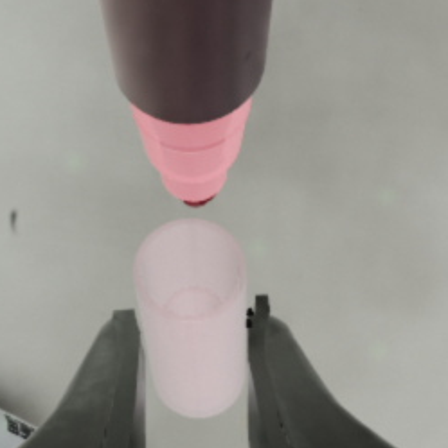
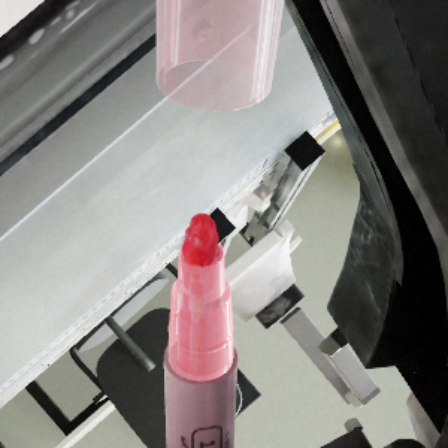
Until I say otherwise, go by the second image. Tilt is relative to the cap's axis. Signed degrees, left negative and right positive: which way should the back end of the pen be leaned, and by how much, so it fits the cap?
-3°
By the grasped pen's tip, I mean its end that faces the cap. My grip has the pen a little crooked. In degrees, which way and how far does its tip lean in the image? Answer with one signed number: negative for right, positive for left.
3°
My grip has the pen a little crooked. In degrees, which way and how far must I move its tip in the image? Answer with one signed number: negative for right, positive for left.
-3°
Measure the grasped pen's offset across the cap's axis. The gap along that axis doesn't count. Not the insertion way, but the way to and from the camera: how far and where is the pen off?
2 mm too close to the camera
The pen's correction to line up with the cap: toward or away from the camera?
Away
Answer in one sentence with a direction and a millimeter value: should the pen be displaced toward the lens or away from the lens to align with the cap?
It should be displaced 2 mm away from the lens.
